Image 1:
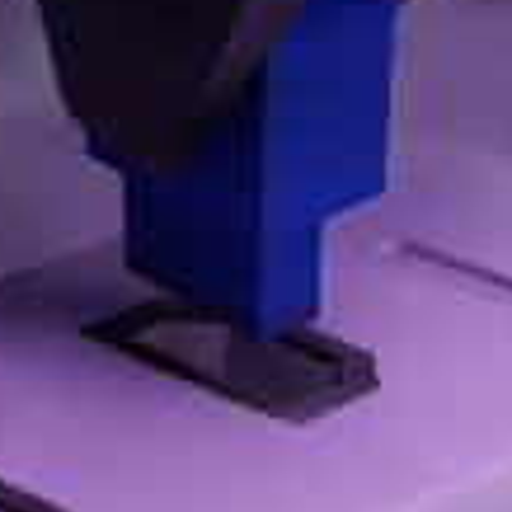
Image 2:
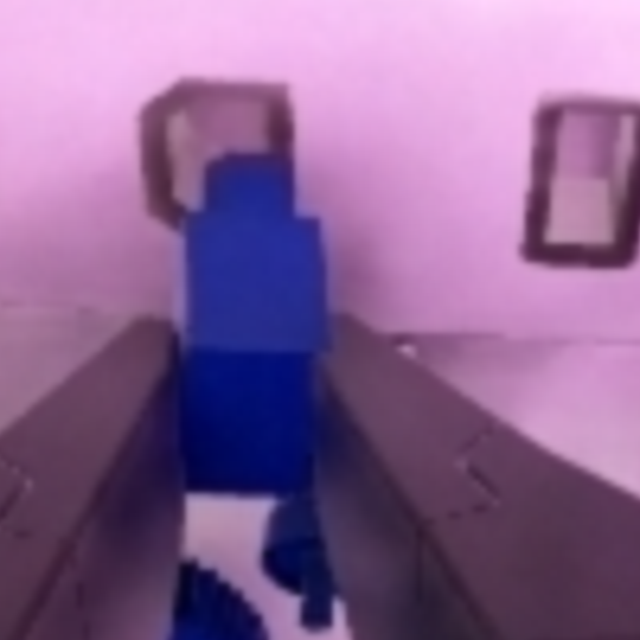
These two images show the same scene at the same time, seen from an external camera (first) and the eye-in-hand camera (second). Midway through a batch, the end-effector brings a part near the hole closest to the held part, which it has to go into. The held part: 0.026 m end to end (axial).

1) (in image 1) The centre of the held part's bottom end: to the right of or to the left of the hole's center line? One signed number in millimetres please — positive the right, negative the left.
-1.6

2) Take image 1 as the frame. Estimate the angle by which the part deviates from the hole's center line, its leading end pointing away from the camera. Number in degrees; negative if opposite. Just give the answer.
+7

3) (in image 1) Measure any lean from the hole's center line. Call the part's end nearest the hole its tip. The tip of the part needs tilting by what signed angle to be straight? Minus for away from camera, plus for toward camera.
+7°

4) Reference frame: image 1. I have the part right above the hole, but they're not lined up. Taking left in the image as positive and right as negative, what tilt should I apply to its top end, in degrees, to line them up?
-5°

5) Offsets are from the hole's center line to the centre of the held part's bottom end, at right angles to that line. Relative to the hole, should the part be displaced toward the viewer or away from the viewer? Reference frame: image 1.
Away from the viewer
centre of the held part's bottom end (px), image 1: (229, 288)
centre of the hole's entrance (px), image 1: (242, 350)
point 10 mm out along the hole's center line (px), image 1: (255, 236)
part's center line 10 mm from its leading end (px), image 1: (230, 175)
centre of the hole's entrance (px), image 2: (217, 167)
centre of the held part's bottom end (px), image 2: (238, 213)
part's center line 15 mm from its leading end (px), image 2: (243, 330)
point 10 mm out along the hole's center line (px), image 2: (204, 240)
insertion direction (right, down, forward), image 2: [0.03, -0.63, 0.78]
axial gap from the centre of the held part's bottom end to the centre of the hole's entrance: 6.4 mm
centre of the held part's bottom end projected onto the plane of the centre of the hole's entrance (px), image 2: (245, 167)
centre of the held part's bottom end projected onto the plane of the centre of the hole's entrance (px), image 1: (220, 361)

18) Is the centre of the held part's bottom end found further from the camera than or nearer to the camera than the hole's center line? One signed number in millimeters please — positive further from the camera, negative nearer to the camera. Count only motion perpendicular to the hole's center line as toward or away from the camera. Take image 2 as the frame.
-0.7
